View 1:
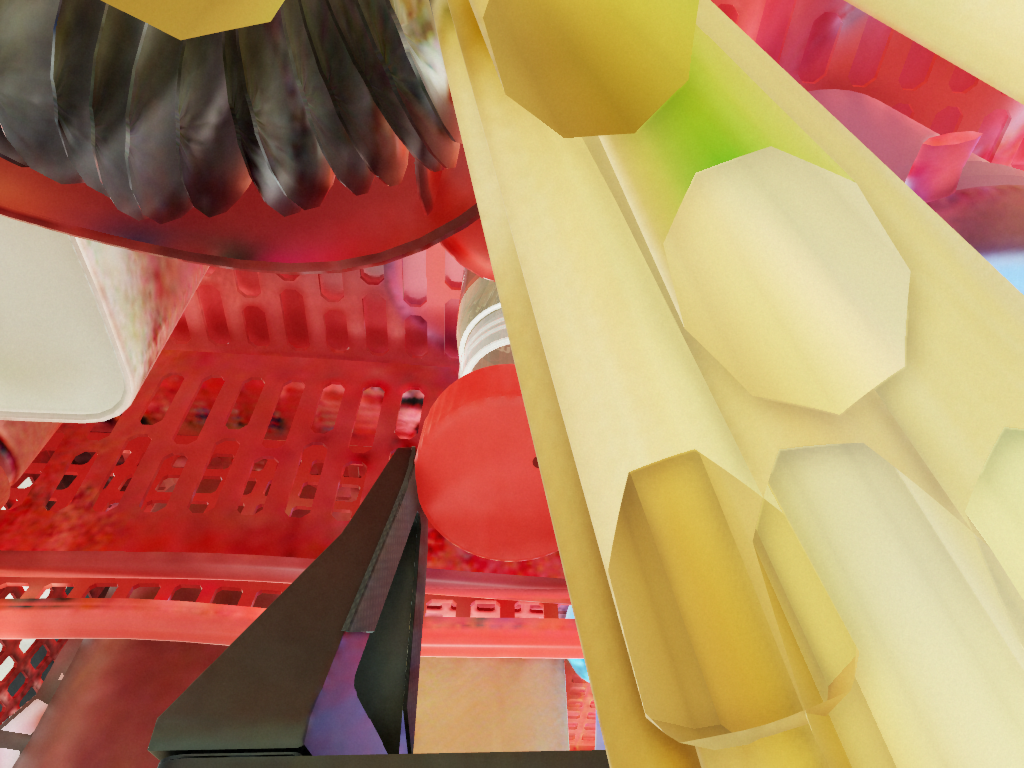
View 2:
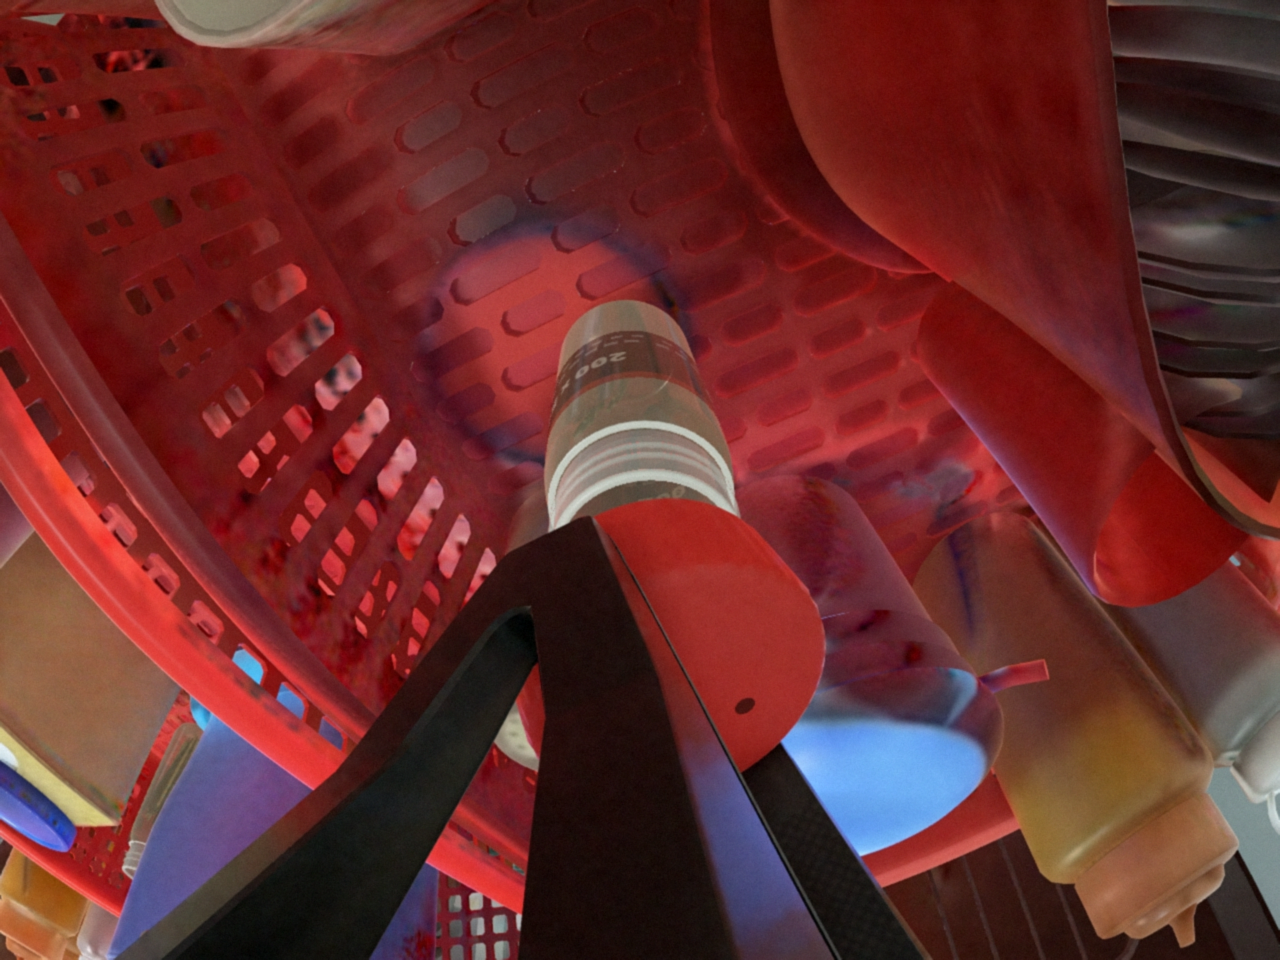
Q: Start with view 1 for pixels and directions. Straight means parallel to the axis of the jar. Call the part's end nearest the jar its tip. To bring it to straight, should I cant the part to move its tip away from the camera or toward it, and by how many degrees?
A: Tip toward the camera, 16°
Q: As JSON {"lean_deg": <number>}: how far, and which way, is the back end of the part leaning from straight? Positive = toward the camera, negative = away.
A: {"lean_deg": 16}
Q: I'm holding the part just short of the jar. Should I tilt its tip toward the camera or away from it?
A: Toward the camera.
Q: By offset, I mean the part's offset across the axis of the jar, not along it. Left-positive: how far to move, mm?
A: -3.5 mm
